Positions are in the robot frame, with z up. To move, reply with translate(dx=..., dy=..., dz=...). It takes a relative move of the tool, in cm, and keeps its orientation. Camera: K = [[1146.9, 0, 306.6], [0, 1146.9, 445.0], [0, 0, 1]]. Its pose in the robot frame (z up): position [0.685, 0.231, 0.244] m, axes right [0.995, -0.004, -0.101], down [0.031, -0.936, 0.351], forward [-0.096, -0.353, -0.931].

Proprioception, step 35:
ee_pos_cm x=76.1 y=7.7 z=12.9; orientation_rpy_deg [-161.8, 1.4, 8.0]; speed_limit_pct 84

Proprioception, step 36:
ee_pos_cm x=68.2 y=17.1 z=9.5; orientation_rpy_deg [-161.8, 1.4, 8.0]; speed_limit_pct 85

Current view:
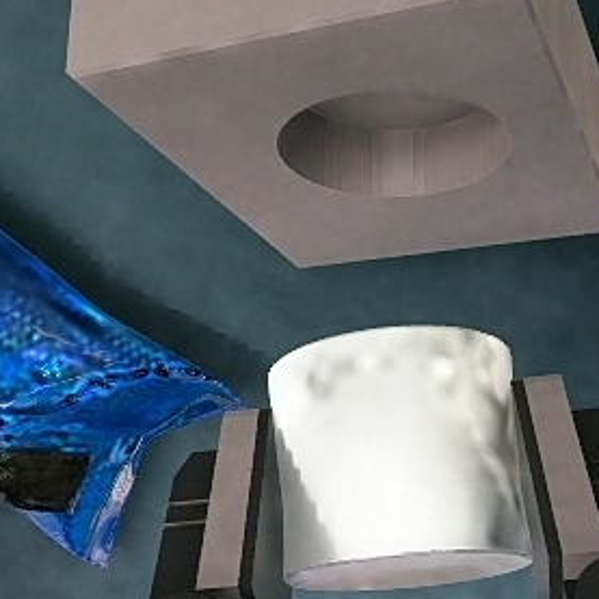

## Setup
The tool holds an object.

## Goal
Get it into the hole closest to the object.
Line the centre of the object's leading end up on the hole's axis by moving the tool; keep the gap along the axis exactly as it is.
translate(dx=0.0, dy=-0.3, dz=-0.5)
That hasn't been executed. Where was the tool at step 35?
x=76.1 y=7.7 z=12.9
